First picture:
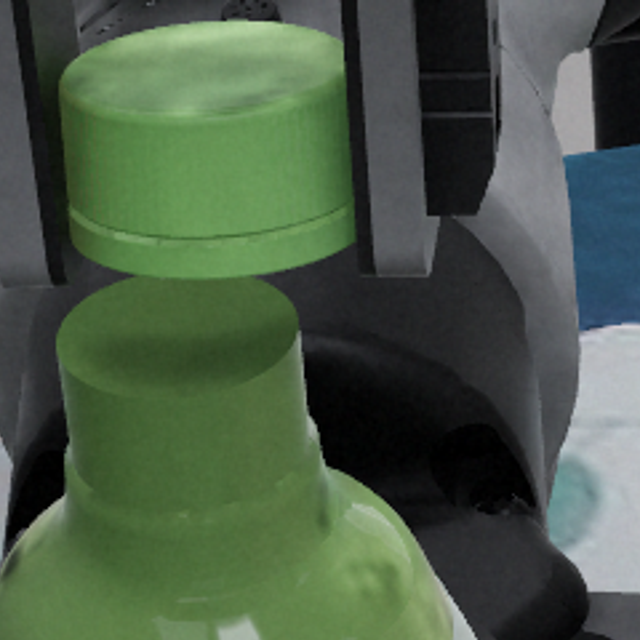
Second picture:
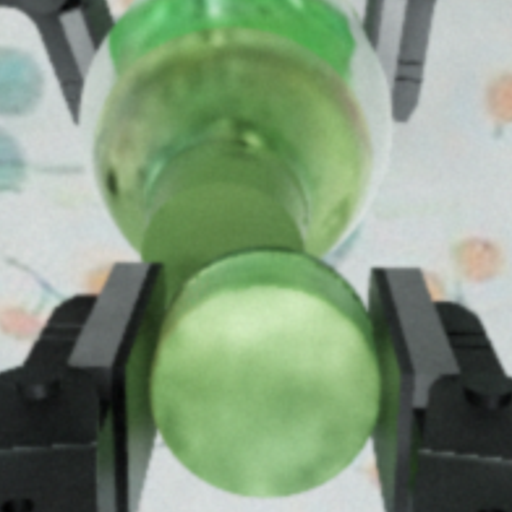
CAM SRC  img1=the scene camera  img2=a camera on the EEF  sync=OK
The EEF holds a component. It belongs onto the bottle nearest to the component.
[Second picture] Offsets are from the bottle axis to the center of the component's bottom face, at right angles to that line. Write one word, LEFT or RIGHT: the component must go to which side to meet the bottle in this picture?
LEFT

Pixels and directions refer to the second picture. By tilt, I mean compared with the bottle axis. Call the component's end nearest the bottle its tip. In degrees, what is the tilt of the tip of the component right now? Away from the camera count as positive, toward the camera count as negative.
+10°

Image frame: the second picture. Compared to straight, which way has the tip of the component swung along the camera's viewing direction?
Away from the camera

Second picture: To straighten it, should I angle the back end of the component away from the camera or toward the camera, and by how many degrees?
Away from the camera, 10 degrees

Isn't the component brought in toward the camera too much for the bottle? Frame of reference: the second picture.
No

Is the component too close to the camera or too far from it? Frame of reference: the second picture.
Too far
